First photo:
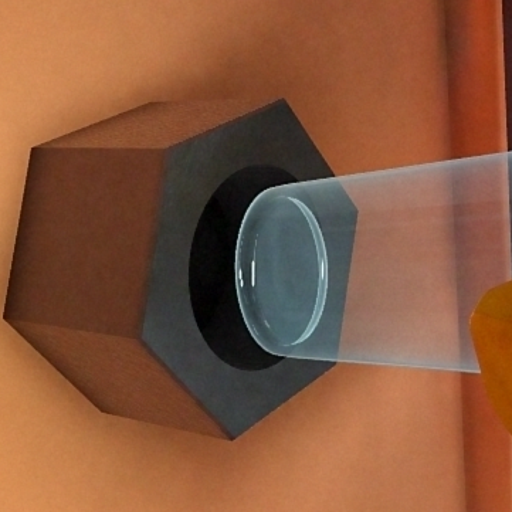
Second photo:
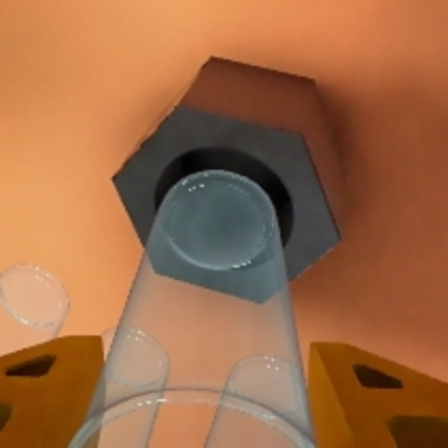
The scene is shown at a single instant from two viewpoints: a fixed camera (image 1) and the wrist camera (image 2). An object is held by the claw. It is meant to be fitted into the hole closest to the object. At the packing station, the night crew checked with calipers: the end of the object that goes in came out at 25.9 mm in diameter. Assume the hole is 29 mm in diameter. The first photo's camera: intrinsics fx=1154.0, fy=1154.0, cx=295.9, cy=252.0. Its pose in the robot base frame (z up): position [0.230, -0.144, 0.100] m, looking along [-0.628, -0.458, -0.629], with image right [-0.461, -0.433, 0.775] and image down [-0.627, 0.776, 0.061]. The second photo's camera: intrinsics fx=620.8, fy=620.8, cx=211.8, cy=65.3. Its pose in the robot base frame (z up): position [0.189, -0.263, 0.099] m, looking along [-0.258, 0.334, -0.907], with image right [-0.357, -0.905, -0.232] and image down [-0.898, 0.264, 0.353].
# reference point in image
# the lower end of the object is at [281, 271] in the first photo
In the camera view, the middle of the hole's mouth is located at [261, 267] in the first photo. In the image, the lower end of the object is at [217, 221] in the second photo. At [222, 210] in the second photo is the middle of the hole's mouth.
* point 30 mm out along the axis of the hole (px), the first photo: [444, 284]
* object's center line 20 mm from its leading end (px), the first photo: [413, 266]
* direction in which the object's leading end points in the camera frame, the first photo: [-0.86, 0.04, 0.51]
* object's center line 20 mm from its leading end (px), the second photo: [211, 291]
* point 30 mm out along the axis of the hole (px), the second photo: [181, 316]
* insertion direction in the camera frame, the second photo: [0.23, -0.35, 0.91]
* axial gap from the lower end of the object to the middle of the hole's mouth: 3.8 mm
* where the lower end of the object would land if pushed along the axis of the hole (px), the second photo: [221, 210]
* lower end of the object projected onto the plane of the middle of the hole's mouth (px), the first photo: [260, 269]
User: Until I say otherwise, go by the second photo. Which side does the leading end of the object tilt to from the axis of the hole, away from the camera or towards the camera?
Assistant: away
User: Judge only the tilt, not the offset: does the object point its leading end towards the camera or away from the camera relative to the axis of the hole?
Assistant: away
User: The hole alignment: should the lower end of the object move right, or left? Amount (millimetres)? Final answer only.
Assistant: 0.2 mm right
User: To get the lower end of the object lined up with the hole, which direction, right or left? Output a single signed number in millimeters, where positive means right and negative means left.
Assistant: 0.2
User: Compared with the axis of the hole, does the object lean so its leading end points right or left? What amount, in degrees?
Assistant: 10° left
